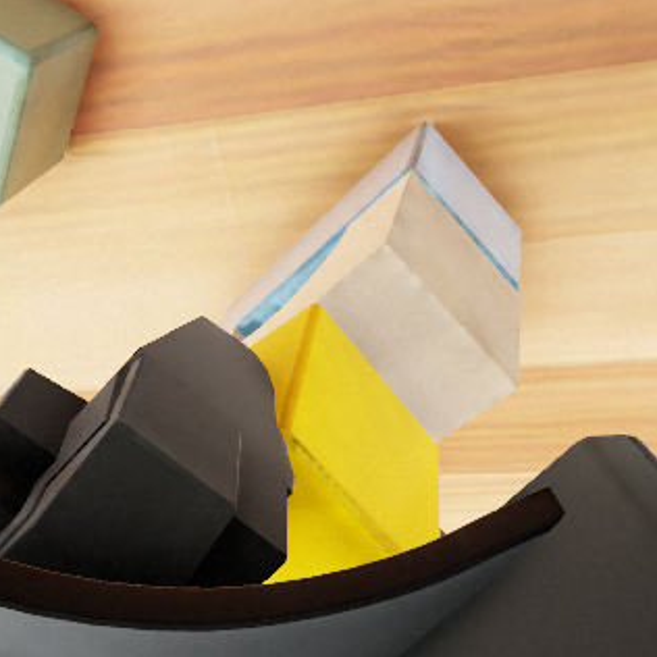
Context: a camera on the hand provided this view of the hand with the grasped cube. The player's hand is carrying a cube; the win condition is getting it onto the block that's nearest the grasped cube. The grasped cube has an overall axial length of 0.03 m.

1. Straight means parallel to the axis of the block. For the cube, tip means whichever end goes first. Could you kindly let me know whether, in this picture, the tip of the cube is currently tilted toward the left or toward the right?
The tip is tilted toward the left.
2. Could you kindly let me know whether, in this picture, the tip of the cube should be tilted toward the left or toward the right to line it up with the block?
The tip should be tilted toward the right.
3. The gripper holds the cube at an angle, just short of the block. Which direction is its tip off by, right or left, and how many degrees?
Left, 4.5 degrees
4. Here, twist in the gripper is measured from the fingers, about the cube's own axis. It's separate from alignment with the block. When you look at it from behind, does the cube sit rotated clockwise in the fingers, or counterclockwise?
clockwise
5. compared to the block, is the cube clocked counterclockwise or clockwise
clockwise
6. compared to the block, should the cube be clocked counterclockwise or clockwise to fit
counterclockwise
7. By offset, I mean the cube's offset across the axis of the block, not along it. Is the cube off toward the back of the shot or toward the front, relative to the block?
Toward the front
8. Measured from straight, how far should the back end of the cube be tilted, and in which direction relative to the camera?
3.2°, away from the camera
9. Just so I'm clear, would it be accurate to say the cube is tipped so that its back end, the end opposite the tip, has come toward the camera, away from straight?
Yes
